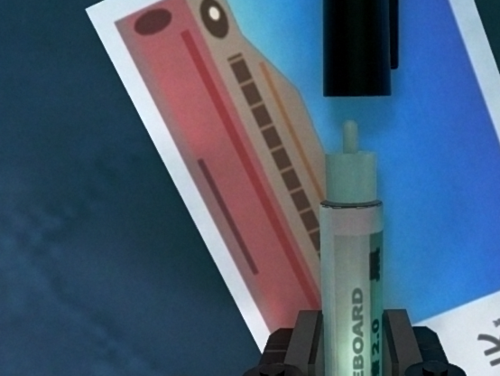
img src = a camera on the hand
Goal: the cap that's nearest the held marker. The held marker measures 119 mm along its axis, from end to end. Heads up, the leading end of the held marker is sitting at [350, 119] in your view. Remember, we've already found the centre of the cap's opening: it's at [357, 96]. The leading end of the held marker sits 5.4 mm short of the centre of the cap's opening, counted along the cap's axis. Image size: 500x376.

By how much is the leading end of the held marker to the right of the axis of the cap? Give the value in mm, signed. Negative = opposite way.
-2
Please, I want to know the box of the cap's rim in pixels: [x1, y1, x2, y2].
[328, 96, 386, 97]
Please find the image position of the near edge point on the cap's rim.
[357, 96]
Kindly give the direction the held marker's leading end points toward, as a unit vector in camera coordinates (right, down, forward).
[-0.01, -0.97, -0.25]
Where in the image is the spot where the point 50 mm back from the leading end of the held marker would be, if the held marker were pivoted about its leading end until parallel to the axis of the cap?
[353, 315]
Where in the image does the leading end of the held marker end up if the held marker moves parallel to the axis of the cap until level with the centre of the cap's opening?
[349, 96]
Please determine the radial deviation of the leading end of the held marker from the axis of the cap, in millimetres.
2 mm
